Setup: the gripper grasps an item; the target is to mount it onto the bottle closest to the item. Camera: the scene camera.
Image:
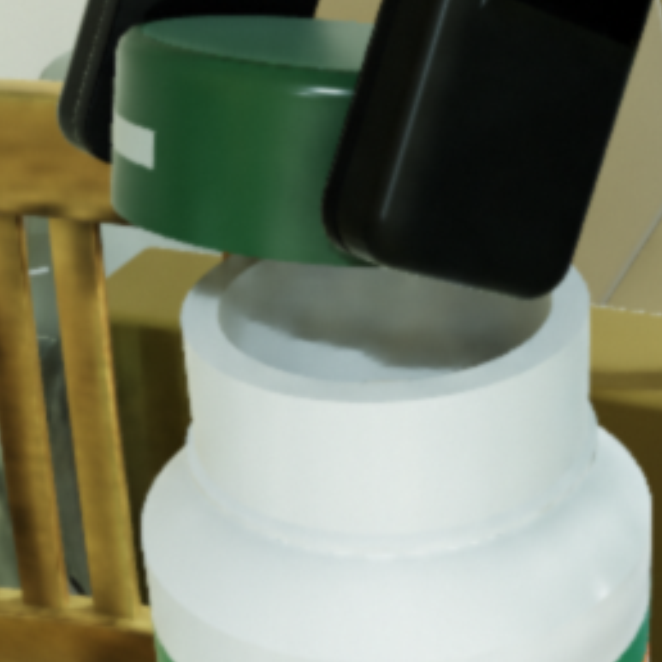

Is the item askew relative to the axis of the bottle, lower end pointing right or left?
Left
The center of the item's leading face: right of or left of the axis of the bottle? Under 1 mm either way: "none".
Left
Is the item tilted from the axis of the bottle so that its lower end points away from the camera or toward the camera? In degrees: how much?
Toward, 10.4 deg
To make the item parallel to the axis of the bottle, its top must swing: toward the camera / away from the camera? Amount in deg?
Toward, 10.4 deg
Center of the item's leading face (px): (325, 210)
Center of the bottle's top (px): (383, 299)
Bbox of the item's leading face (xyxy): [112, 165, 535, 267]
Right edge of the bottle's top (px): (588, 287)
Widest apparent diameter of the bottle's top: 408 px
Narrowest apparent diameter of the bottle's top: 184 px
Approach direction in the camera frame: [0.06, 0.89, 0.45]
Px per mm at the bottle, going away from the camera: 4.8
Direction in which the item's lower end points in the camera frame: [-0.08, 0.96, 0.28]
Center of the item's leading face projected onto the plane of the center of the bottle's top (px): (331, 302)
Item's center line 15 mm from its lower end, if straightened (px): (314, 50)
